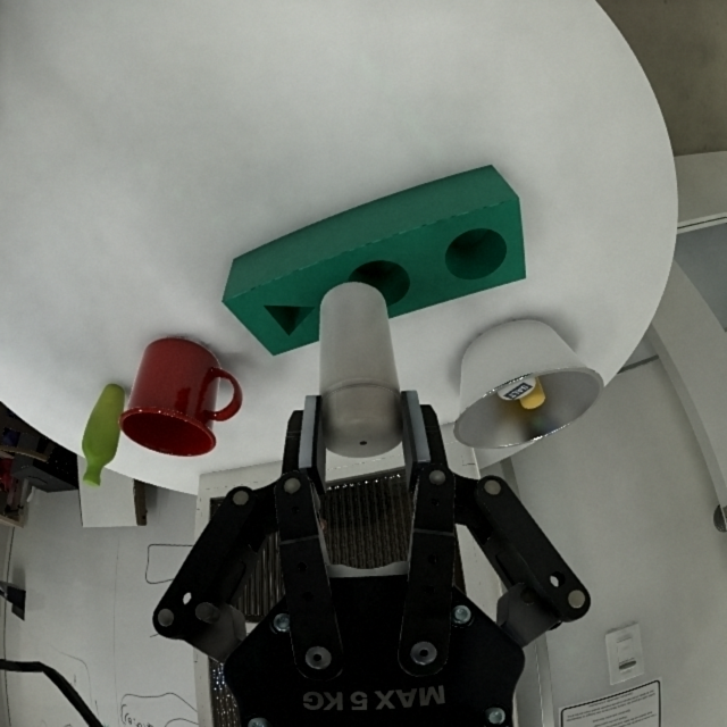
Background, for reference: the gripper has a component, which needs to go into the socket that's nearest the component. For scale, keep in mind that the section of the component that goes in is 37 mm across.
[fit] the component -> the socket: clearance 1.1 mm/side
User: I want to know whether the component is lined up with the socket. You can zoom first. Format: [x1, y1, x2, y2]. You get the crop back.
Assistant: [180, 230, 510, 560]
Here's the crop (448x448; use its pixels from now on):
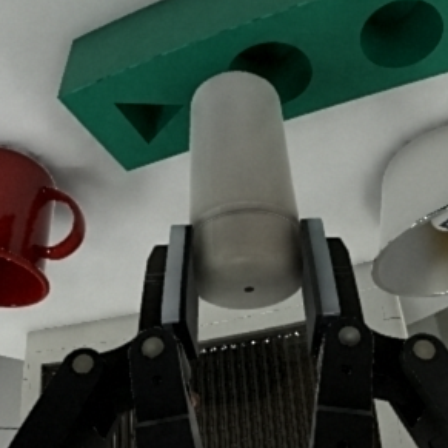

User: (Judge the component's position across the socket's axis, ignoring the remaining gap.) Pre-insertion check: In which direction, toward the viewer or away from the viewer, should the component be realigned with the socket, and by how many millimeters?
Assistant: Away from the viewer, 5 mm

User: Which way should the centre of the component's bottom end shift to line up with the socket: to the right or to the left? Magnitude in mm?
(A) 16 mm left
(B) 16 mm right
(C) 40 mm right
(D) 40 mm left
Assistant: B

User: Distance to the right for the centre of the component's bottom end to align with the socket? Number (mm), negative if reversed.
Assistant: 16

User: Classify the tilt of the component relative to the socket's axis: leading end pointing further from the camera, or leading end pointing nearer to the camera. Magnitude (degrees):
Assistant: 4° further

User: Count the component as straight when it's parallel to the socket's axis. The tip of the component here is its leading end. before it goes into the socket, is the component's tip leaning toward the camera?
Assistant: no
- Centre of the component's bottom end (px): [235, 103]
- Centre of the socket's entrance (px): [269, 76]
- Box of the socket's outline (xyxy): [226, 42, 312, 106]
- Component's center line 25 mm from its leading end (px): [238, 146]
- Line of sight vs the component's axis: 41°
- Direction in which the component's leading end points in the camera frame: [-0.06, -0.76, 0.65]
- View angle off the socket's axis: 42°
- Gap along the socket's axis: 20 mm
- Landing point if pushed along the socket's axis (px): [232, 71]
